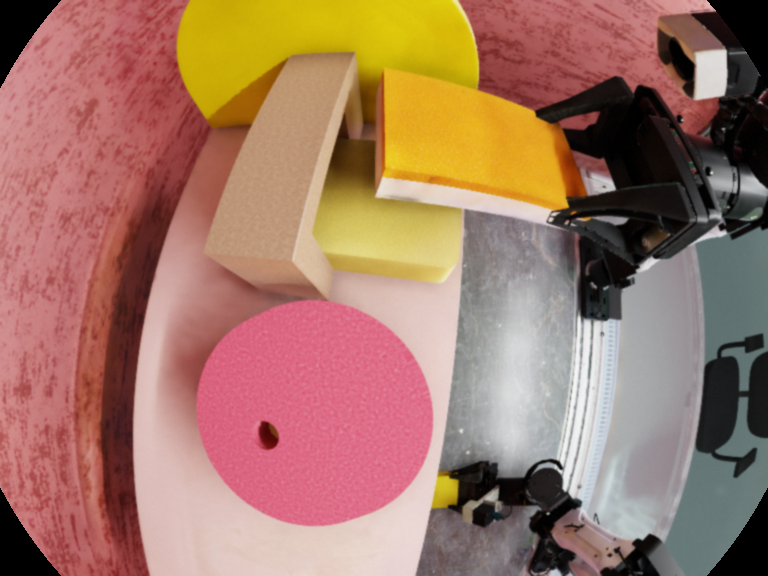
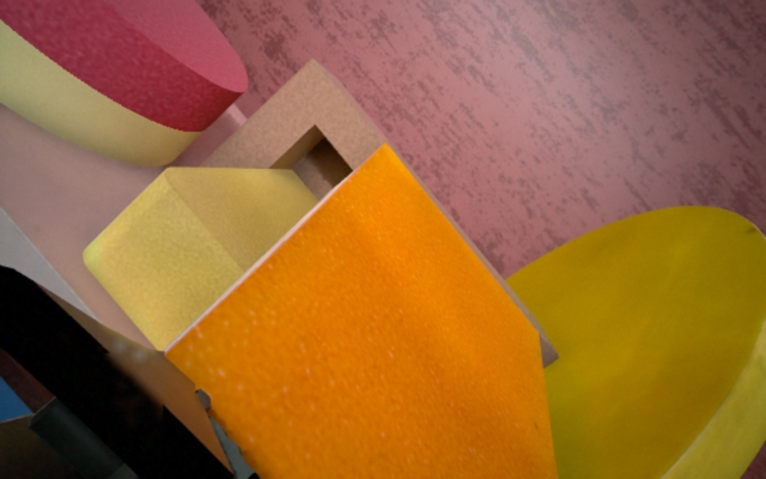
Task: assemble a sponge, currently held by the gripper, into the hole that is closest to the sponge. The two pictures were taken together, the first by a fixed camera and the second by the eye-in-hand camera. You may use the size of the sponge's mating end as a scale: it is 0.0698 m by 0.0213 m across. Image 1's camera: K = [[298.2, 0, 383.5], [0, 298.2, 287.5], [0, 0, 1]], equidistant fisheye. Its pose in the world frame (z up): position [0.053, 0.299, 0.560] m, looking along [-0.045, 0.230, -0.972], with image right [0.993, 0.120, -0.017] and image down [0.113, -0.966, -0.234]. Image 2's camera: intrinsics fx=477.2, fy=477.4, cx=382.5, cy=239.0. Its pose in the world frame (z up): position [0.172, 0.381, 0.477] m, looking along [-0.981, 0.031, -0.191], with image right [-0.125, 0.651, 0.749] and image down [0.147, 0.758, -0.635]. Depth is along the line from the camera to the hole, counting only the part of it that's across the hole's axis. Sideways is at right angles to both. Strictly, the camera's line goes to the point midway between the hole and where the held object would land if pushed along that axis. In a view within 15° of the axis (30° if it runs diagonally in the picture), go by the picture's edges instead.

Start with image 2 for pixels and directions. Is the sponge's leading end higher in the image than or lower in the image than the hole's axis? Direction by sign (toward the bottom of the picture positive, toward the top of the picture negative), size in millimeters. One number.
6.2
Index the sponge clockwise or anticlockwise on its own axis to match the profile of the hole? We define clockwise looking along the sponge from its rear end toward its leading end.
anticlockwise
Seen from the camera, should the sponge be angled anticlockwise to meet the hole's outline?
Yes
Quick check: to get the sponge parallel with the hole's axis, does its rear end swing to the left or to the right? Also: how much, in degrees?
right, 6°
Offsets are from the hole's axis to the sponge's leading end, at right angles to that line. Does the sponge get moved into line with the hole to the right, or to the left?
left
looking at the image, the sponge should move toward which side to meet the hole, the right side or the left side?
the left side
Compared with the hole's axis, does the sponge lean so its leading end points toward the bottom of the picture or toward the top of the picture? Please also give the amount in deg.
up, 14°
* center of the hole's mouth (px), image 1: (333, 176)
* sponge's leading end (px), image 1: (379, 124)
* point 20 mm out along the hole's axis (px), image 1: (375, 179)
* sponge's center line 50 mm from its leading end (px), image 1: (476, 144)
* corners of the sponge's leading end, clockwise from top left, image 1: (383, 66), (385, 167), (374, 197), (375, 96)
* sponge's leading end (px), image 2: (436, 260)
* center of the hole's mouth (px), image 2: (359, 229)
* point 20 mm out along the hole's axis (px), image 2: (347, 238)
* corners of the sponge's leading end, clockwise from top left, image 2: (330, 188), (385, 142), (540, 331), (479, 363)
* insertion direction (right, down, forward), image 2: [0.12, -0.15, 0.98]
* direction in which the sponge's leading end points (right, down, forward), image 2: [0.22, -0.39, 0.90]
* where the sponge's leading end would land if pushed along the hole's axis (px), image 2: (437, 249)
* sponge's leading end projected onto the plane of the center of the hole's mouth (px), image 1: (337, 122)
